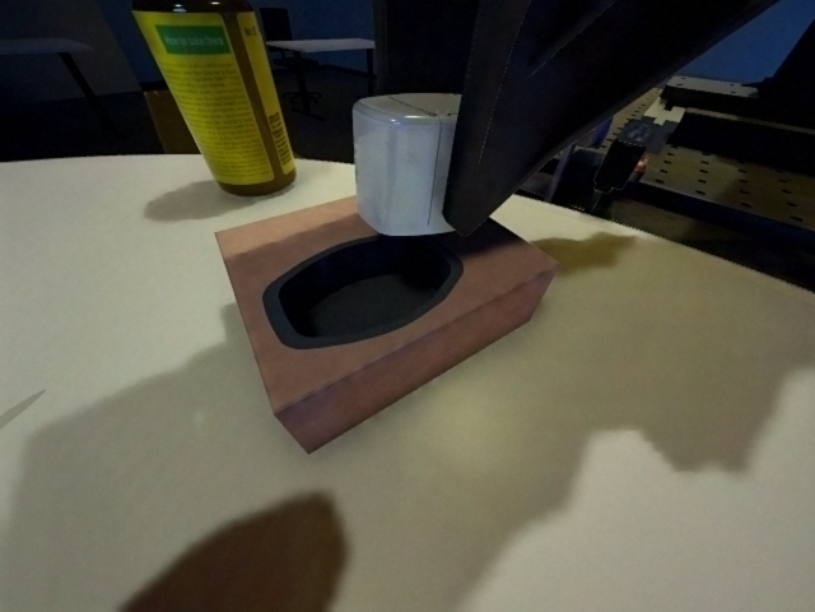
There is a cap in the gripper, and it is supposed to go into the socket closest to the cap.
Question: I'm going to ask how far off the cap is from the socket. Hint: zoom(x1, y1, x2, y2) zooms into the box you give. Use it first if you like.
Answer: zoom(130, 70, 610, 550)
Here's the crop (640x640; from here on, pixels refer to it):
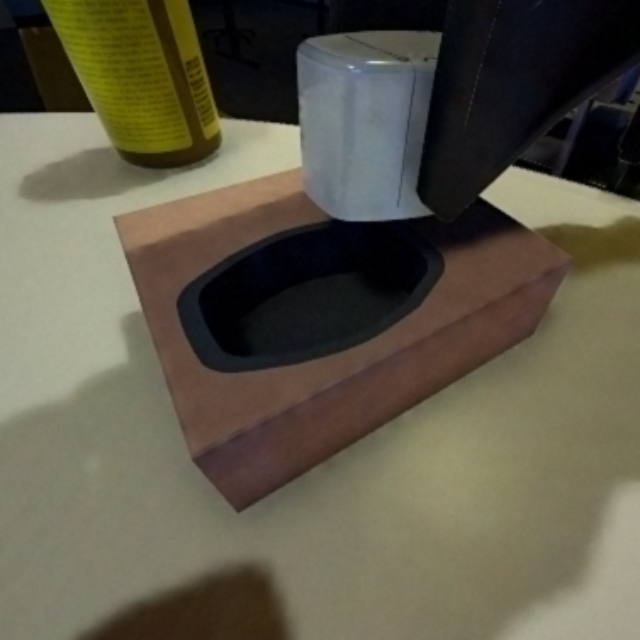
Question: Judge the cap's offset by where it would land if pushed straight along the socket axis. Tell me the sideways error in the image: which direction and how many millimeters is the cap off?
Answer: Right, 18.3 mm
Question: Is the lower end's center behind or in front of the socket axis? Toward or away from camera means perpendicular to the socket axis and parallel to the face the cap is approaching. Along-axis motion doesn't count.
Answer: behind
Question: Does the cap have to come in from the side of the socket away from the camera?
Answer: Yes
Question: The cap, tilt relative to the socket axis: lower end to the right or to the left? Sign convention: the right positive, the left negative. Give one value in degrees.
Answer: -3
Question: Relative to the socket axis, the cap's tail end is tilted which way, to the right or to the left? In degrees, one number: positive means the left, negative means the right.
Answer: -3
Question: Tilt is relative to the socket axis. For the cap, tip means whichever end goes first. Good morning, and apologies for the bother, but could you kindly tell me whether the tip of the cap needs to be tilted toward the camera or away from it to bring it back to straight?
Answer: Away
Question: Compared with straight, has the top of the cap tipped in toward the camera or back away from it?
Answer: It has tipped 3 degrees back away from the camera.
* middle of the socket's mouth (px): (319, 278)
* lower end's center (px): (400, 182)
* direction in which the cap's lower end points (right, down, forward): [-0.08, 0.71, 0.70]
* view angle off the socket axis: 48°
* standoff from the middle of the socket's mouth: 11.7 mm
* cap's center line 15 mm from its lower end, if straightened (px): (405, 114)
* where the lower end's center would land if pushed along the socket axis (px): (396, 224)
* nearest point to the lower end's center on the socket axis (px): (314, 234)
